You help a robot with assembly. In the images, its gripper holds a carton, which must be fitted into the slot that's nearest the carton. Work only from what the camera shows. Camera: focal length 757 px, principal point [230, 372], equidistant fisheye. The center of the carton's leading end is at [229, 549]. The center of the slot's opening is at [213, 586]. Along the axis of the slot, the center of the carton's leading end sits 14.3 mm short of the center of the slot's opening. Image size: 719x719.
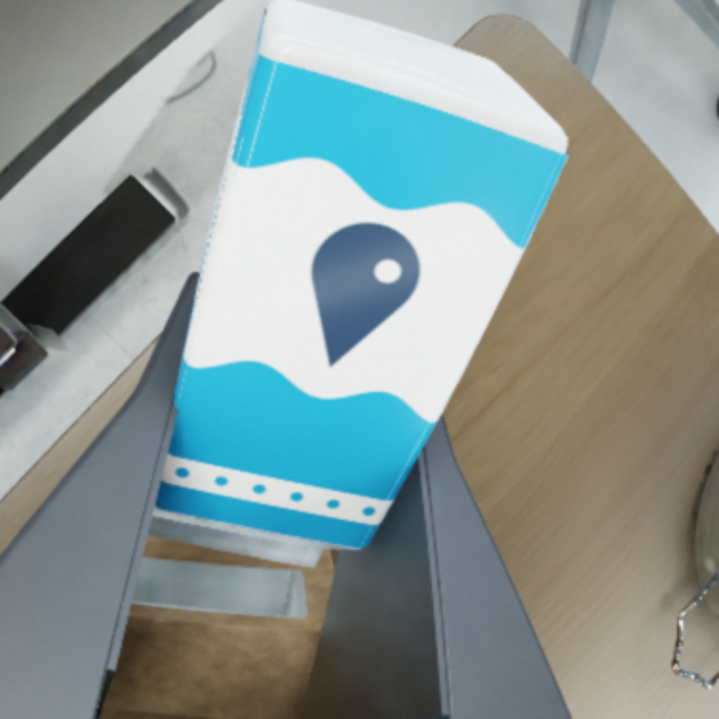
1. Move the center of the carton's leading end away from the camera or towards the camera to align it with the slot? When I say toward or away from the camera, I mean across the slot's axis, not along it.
Away
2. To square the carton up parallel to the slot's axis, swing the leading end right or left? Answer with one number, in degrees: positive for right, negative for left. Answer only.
8.4
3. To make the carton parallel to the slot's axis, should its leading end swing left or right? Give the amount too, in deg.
8.4 degrees right
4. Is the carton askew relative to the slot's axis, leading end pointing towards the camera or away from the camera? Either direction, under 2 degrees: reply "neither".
Away
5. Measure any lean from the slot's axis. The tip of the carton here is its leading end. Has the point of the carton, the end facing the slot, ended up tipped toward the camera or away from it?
Away from it
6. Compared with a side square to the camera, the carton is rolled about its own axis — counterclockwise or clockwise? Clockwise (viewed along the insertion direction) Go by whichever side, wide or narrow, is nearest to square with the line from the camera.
Counterclockwise
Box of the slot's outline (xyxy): [124, 557, 300, 616]
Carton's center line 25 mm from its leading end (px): [259, 470]
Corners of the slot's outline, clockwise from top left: [132, 557], [294, 571], [300, 616], [124, 601]
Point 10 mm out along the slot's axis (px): [217, 550]
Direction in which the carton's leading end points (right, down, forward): [-0.23, 0.77, 0.60]
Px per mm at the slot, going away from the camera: 2.5
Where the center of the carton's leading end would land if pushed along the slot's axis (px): [222, 602]
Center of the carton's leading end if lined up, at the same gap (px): [219, 534]
